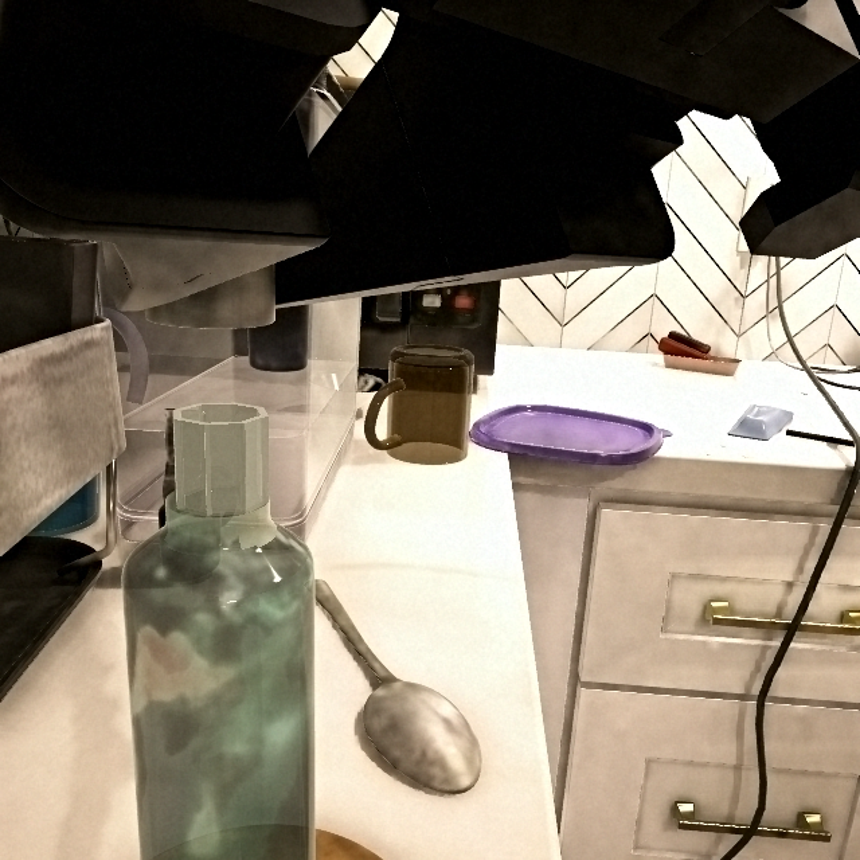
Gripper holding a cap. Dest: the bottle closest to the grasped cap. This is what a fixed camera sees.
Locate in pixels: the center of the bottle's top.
(220, 412)
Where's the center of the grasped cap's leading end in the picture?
(211, 319)
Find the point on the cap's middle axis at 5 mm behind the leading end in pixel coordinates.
(211, 292)
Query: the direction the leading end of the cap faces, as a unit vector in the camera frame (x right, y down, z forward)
[-0.06, 0.96, 0.28]
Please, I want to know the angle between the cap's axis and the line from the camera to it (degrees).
82
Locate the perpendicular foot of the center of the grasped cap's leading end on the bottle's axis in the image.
(218, 321)
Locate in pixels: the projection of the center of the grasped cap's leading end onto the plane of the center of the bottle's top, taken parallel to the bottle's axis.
(214, 409)
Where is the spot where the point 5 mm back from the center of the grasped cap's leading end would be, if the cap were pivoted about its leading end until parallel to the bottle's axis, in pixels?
(211, 292)
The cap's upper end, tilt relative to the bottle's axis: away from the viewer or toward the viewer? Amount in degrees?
1 degree toward
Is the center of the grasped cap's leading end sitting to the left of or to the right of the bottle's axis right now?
Left
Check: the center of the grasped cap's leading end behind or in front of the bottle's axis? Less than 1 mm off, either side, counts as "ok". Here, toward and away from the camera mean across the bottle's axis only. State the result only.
Behind
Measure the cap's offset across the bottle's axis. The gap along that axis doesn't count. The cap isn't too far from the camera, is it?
Yes, it is.
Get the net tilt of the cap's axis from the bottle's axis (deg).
1
